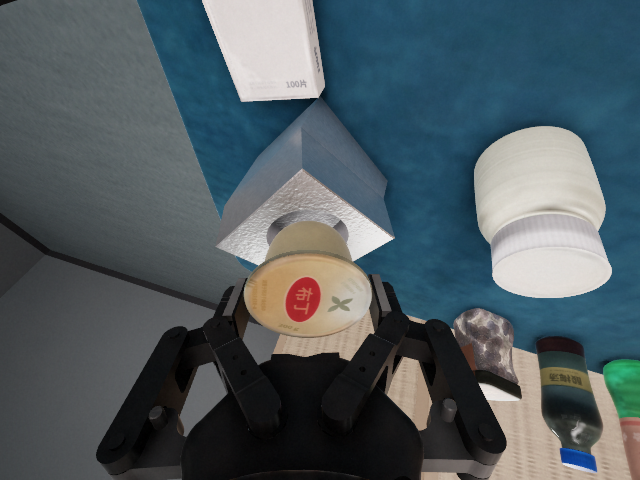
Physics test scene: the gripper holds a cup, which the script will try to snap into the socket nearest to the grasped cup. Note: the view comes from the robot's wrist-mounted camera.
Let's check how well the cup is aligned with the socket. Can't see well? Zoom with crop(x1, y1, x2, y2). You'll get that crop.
crop(240, 180, 400, 340)
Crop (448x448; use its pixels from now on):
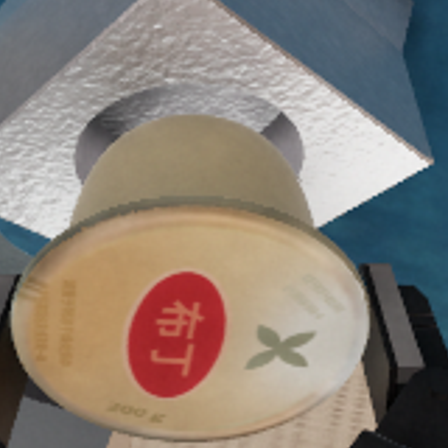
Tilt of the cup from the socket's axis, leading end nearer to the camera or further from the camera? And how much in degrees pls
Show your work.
If it were straight, the cup would be seen about 53° from end-on
It's seen about 40° from end-on
Its back end leans 53 - 40 = 13° nearer to the camera, so its leading end points further from the camera
Answer: Further, 13°
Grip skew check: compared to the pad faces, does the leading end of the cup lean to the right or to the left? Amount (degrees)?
Left, 1°
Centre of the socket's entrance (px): (190, 164)
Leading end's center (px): (192, 194)
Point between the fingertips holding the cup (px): (195, 291)
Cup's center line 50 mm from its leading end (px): (191, 341)
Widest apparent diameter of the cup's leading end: 200 px
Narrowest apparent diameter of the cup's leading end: 154 px
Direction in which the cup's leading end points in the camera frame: [-0.03, -0.61, 0.79]
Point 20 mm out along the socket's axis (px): (192, 224)
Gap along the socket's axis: 10.1 mm
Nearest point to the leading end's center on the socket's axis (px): (191, 193)
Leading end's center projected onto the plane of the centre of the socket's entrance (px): (191, 164)
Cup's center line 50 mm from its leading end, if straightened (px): (199, 370)
